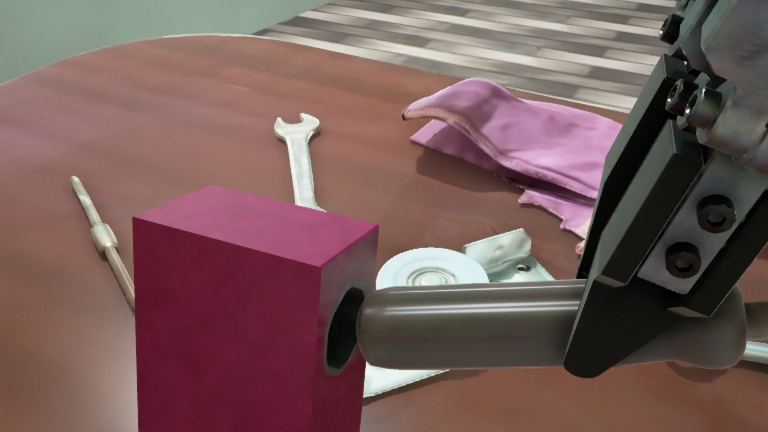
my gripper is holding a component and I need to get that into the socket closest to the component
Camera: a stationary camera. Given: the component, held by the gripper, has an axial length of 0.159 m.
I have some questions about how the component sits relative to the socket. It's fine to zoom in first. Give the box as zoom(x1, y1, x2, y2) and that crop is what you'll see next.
zoom(250, 92, 590, 432)
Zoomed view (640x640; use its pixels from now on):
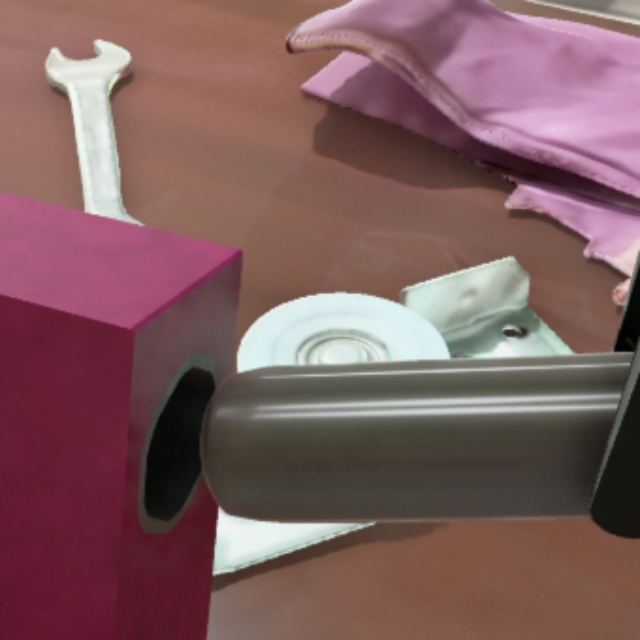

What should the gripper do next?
Tilt the component's tail end 16 degrees toward the bottom of the picture and 4 degrees to the far side, pivoting on its leading end. Move the component 0.9 mm toward the bottom of the picture and 3.7 mm to the far side. Then guide it straight in.

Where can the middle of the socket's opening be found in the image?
(181, 444)

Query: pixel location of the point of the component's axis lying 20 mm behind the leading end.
(362, 443)

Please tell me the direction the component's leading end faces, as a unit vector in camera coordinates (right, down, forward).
[-0.93, 0.08, 0.35]

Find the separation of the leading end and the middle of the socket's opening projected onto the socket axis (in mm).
6.1

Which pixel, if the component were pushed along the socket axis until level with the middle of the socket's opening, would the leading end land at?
(174, 434)

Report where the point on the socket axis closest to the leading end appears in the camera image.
(222, 456)
